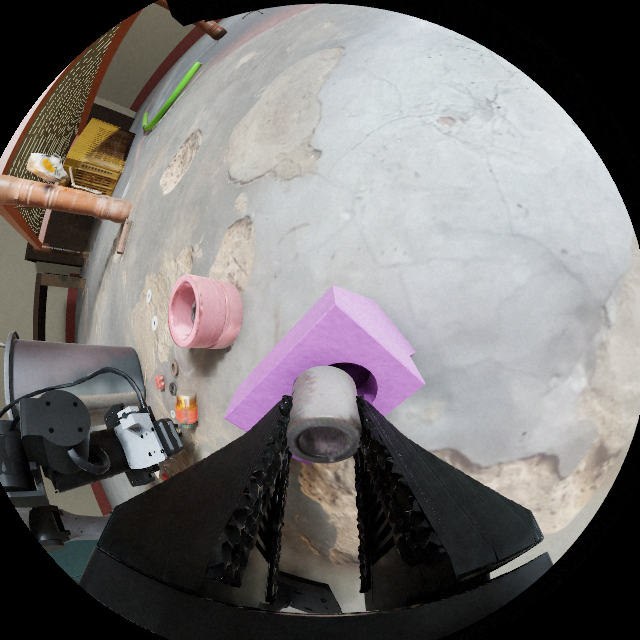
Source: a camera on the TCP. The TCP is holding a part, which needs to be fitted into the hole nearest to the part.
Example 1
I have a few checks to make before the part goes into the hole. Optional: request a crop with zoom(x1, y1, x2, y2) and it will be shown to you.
zoom(230, 320, 430, 520)
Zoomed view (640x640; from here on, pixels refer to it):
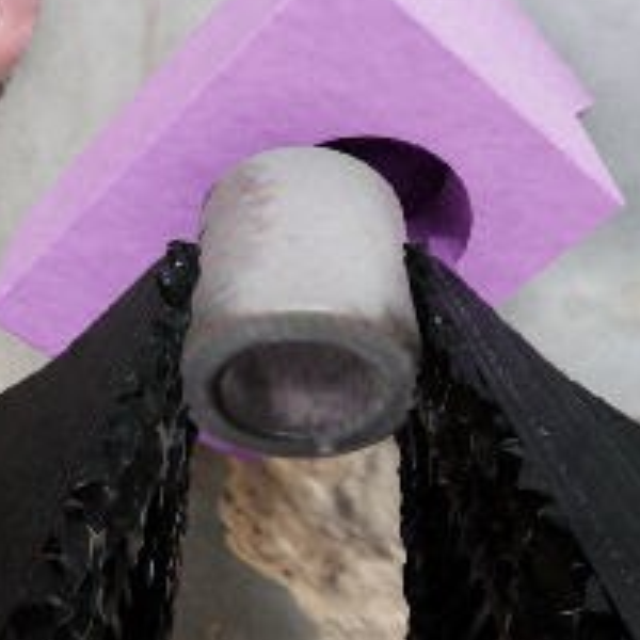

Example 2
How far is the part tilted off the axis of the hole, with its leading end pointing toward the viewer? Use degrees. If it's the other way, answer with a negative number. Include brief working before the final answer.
Leading end at [301, 226]
20 mm back along its center line: [301, 334]
If it were straight, that would be at [302, 332]
The difference has a component of 1.6 px away from the viewer
At about 5.74 px/mm, that's 1.6 / 5.74 = 0.3 mm
Its rear end leans asin(0.3 / 20) = 1° that way, so its leading end points toward the viewer
Answer: 1

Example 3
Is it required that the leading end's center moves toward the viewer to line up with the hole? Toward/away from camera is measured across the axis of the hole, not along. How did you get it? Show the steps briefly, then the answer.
Leading end at [301, 226], hole at [359, 231]
Gap along the axis ≈ 1.1 mm
Pushed straight in, it lands at [301, 221]
Its miss has a component of 13.7 px toward the viewer
Scale that way ≈ 5.54 px/mm
Offset = 13.7 / 5.54 = 2.5 mm
Answer: no

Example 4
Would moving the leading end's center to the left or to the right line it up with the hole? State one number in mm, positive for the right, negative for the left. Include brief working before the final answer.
Leading end at [301, 226], hole at [359, 231]
Gap along the axis ≈ 1.1 mm
Pushed straight in, it lands at [301, 221]
Its miss has a component of 57.3 px to the left
Scale that way ≈ 7.25 px/mm
Offset = 57.3 / 7.25 = 7.9 mm
Answer: 7.9

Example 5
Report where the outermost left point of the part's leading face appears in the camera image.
[200, 230]

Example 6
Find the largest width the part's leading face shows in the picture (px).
202

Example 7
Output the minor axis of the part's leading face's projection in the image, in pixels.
154

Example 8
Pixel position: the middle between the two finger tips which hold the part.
[301, 286]

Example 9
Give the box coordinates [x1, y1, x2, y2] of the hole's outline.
[243, 135, 472, 311]

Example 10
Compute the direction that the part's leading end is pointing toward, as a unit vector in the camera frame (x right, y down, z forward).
[0.01, -0.40, 0.92]

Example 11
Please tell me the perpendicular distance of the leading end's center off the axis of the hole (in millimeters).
8.3
